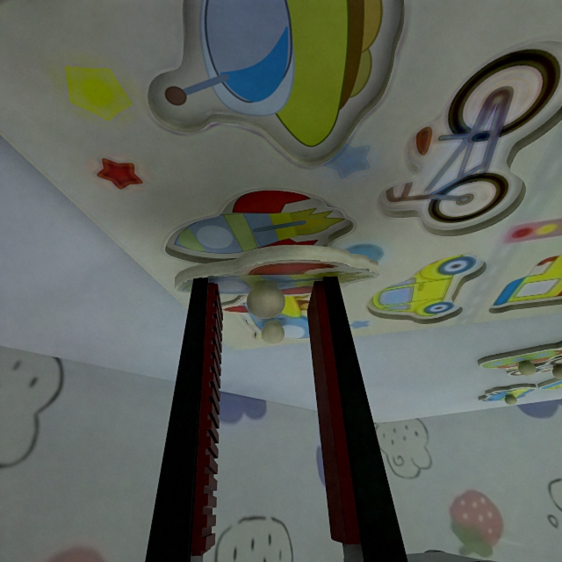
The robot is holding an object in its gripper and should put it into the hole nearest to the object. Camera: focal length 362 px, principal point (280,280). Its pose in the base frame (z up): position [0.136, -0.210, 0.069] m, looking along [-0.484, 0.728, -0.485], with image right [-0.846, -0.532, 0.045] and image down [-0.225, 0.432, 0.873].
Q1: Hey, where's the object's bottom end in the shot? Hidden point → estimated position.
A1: (274,269)
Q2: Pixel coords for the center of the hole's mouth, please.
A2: (257,237)
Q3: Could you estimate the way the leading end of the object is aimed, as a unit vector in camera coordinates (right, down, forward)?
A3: [-0.03, -0.97, 0.26]
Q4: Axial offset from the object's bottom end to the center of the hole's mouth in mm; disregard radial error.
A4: 16.8 mm
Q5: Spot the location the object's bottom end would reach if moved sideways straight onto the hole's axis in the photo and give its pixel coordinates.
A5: (258,276)
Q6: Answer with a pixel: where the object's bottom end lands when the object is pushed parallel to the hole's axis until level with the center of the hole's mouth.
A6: (272,230)
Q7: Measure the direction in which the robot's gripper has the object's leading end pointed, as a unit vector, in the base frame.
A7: [0.12, -0.21, -0.97]
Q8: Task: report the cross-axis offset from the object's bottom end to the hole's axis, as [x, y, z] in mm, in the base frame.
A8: [2.6, 6.3, 0.0]
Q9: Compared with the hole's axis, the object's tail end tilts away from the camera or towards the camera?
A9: Away
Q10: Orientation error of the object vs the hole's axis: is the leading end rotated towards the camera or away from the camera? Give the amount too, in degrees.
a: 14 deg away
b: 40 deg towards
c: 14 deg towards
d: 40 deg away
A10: c
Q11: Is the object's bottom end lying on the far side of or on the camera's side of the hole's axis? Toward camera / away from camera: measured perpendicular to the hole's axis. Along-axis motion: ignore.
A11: Camera's side
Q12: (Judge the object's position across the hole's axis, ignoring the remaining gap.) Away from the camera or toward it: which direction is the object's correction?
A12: Away from the camera.
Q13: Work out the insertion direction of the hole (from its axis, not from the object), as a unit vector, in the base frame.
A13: [0.00, 0.00, -1.00]
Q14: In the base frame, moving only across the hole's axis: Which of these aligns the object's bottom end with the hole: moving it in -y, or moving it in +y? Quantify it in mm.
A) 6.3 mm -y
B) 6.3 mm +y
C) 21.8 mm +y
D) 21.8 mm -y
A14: B
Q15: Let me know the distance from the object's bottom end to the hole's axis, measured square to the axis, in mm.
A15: 6.9 mm
